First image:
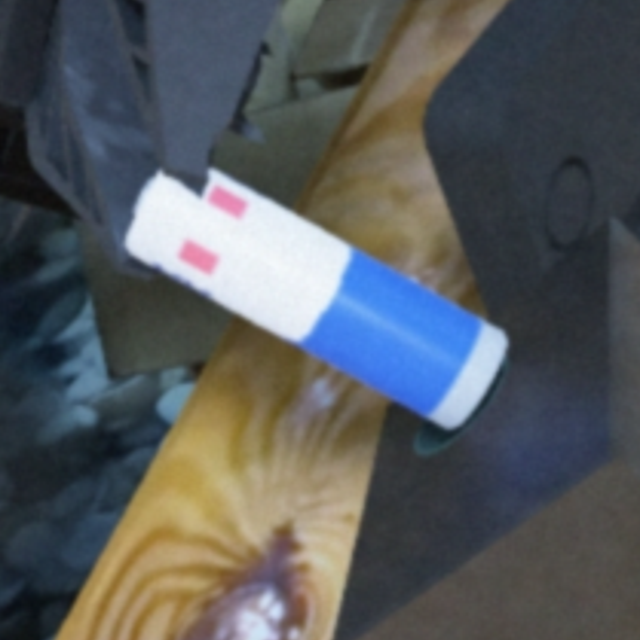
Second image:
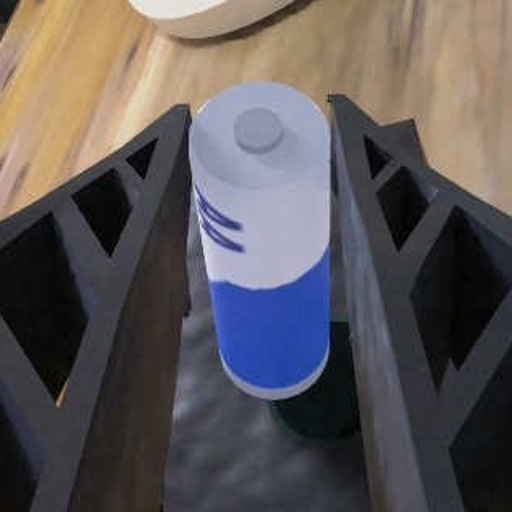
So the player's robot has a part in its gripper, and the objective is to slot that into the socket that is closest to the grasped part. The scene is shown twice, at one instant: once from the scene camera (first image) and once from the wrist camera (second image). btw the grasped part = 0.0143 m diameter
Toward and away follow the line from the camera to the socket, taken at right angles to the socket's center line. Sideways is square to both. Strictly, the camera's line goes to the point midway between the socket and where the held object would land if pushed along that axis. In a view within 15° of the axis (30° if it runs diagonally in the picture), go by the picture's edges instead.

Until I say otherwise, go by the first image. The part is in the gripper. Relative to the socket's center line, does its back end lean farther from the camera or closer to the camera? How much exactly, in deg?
Farther, 9°
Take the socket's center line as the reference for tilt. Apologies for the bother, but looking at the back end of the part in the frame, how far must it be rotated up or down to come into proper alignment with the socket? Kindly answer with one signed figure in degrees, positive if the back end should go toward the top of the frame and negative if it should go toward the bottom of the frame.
+12°
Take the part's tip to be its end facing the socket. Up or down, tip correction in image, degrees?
Down 12°
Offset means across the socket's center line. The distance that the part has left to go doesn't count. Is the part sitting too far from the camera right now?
No
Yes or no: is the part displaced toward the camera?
Yes
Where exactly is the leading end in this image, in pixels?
(480, 384)
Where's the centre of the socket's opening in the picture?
(460, 403)
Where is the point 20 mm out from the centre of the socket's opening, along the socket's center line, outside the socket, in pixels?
(352, 310)
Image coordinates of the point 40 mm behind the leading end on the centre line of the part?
(211, 233)
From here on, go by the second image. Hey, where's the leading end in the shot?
(274, 349)
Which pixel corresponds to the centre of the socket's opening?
(330, 378)
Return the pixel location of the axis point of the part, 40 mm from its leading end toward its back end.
(262, 182)
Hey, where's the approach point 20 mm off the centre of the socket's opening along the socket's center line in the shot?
(288, 307)
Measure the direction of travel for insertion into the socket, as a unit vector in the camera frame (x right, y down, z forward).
[0.28, 0.66, 0.70]
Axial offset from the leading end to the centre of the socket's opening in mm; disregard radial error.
2 mm
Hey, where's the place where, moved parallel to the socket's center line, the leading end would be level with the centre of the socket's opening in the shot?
(279, 356)
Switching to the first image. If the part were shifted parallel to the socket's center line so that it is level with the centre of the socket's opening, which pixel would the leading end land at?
(492, 394)
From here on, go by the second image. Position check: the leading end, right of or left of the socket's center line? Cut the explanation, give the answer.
Left
